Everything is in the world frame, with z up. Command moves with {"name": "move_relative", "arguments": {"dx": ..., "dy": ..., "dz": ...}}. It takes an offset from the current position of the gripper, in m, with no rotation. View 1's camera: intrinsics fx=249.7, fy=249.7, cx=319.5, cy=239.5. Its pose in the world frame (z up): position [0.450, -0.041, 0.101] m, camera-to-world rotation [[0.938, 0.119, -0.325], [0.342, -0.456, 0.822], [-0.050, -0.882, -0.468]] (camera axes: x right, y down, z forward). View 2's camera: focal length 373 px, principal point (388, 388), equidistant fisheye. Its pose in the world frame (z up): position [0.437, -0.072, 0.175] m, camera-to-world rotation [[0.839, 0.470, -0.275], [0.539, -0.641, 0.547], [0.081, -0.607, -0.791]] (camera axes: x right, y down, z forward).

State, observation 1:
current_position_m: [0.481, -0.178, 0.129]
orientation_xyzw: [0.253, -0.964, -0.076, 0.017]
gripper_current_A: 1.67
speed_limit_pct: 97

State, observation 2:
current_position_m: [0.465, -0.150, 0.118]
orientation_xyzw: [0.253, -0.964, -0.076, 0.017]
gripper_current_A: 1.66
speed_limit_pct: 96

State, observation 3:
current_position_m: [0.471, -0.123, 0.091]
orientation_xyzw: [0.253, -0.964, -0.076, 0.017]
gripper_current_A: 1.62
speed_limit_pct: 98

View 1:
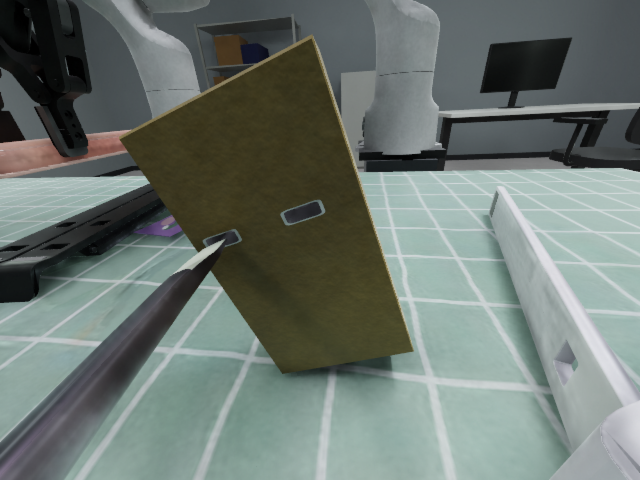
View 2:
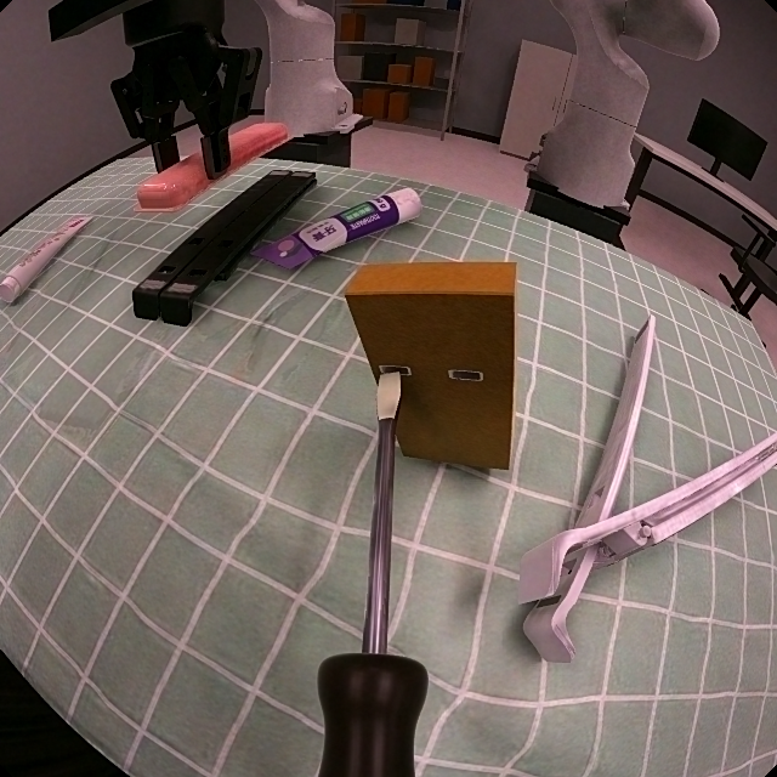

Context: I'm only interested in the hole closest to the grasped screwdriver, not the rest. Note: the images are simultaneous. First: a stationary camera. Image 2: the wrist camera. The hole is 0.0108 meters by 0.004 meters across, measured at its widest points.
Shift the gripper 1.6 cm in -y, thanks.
{"name": "move_relative", "arguments": {"dx": 0.000, "dy": -0.016, "dz": 0.000}}
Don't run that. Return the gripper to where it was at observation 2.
{"name": "move_relative", "arguments": {"dx": -0.006, "dy": -0.027, "dz": 0.027}}
